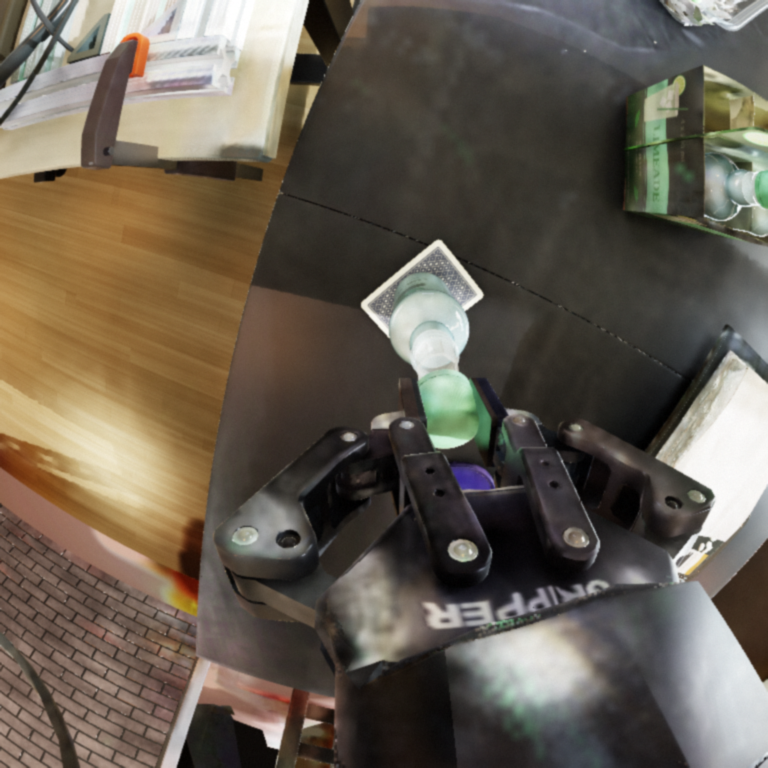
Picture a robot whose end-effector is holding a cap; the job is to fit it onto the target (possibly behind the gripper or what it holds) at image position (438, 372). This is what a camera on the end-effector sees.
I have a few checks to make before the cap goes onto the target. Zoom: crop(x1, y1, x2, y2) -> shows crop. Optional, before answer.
crop(370, 320, 520, 470)
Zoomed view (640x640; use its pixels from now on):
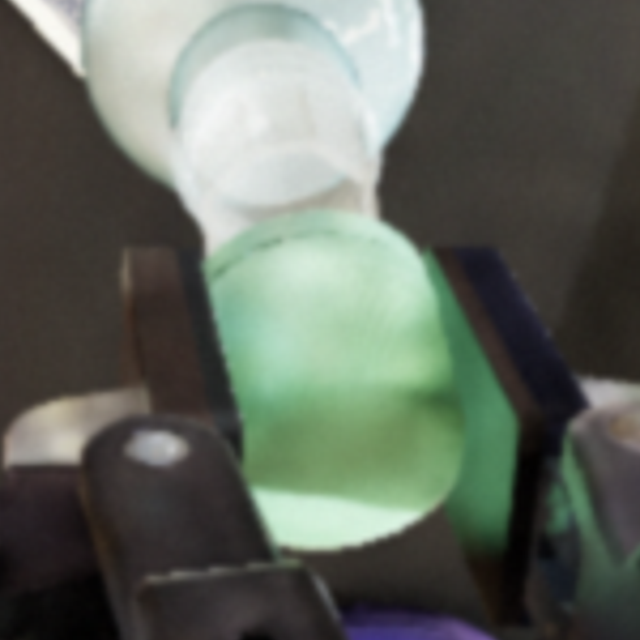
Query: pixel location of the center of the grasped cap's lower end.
(306, 301)
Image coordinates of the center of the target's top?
(291, 224)
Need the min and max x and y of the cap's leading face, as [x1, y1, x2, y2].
[185, 208, 426, 384]
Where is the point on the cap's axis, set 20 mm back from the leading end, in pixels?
(335, 450)
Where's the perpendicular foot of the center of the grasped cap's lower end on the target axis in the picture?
(303, 284)
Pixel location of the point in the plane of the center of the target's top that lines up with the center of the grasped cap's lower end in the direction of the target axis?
(294, 240)
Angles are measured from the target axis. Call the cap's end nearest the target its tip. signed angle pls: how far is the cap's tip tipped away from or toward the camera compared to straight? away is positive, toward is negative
-19°
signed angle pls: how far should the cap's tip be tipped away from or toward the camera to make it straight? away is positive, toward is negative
+19°
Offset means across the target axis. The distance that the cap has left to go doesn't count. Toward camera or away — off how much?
2 mm away from the camera.
